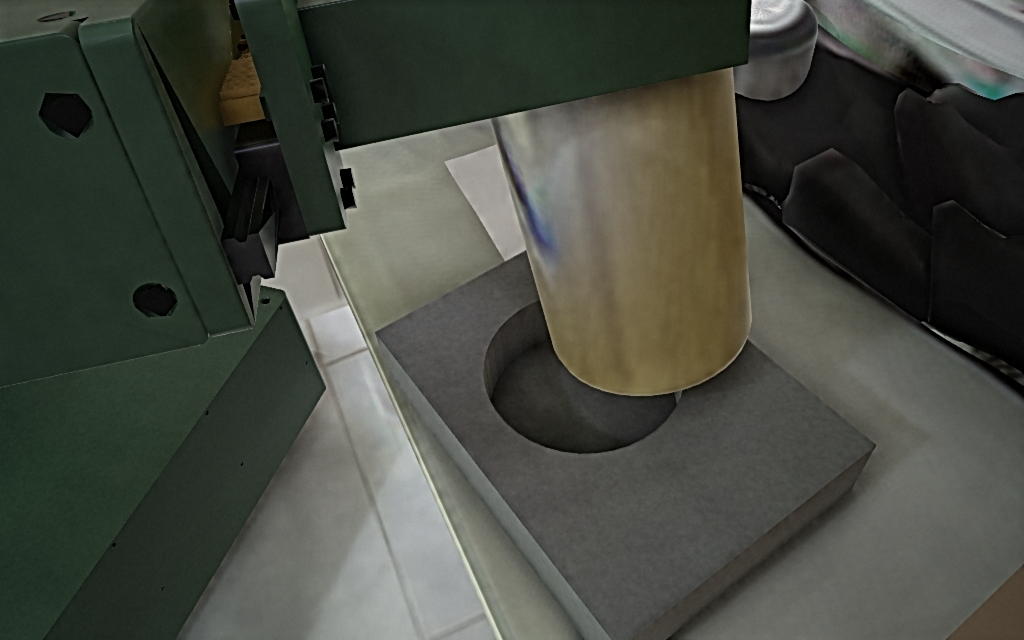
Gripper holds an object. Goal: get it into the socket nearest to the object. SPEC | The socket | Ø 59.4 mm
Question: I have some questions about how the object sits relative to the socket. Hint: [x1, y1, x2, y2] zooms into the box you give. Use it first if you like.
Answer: [300, 0, 880, 580]
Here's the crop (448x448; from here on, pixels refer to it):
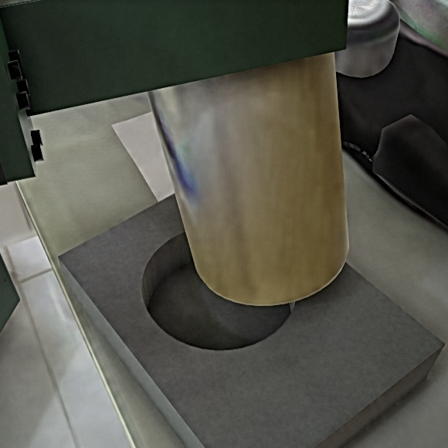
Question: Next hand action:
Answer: Tilt the object's top 11 degrees right and 10 degrees toward the camera, pivoting on its leading end. Move the object 19.2 mm left and 8.0 mm toward the camera. Then slide it straight in.
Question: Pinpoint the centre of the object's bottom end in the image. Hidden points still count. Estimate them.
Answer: (270, 255)
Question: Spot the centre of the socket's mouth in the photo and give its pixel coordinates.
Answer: (218, 282)
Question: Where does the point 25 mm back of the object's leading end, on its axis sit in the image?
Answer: (261, 201)
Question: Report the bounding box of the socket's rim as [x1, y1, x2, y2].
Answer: [142, 225, 296, 350]
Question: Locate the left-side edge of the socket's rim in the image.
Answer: (141, 278)
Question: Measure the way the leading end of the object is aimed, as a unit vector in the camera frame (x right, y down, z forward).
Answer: [0.23, 0.77, 0.60]
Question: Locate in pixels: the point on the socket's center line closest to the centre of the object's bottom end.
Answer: (218, 269)
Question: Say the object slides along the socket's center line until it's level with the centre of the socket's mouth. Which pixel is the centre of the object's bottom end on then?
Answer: (269, 269)
